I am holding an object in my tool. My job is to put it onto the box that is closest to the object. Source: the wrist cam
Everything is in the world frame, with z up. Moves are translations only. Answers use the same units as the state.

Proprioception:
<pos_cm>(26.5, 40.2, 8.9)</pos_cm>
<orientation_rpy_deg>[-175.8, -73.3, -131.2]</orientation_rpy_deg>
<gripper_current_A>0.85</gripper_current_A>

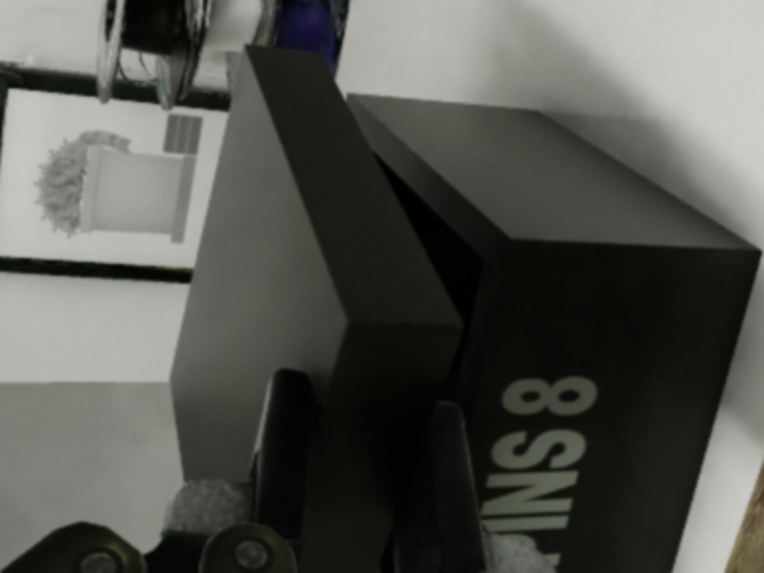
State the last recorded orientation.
[-175.8, -73.3, -131.2]
